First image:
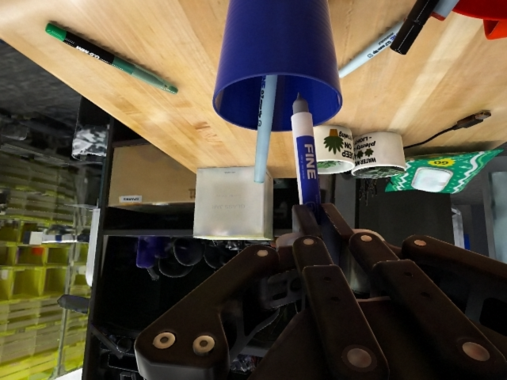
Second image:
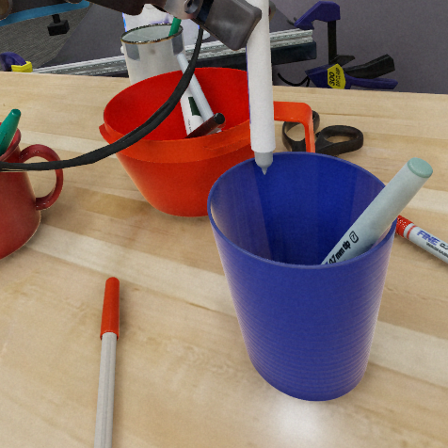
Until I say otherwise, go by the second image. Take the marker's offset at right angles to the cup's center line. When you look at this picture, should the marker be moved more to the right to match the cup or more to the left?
right

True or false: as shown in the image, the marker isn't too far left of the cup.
False

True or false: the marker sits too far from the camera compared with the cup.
True

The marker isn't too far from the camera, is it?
Yes, it is.

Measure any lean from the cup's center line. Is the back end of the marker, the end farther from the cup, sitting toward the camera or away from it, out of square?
Away from it

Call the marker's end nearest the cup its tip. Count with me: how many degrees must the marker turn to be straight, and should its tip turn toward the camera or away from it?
5 degrees, away from the camera.
